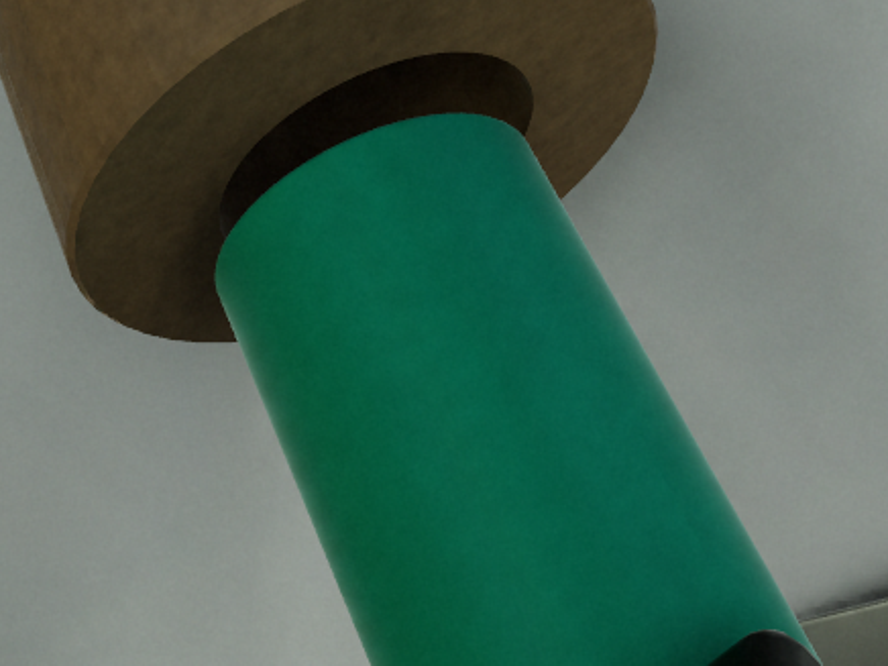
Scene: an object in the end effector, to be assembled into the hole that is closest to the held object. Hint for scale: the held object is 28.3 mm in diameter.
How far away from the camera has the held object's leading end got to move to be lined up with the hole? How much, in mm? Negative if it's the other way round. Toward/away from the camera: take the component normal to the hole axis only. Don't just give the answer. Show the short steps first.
Leading end at [375, 220], hole at [380, 165]
Gap along the axis ≈ 5.6 mm
Pushed straight in, it lands at [349, 166]
Its miss has a component of 12.7 px closer to the camera
Scale that way ≈ 5.77 px/mm
Offset = 12.7 / 5.77 = 2.2 mm
Answer: 2.2

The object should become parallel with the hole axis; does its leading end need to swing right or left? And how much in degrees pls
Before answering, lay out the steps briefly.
Leading end at [375, 220]
30 mm back along its center line: [534, 545]
If it were straight, that would be at [534, 546]
The difference has a component of 0.5 px left
At about 13.71 px/mm, that's 0.5 / 13.71 = 0.0 mm
Its tail end leans asin(0.0 / 30) = 0° that way
Answer: 0 deg
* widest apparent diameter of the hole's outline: 342 px
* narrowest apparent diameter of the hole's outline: 166 px
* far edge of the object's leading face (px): [409, 285]
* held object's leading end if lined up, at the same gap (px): [407, 217]
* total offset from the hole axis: 3.3 mm
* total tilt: 0 deg
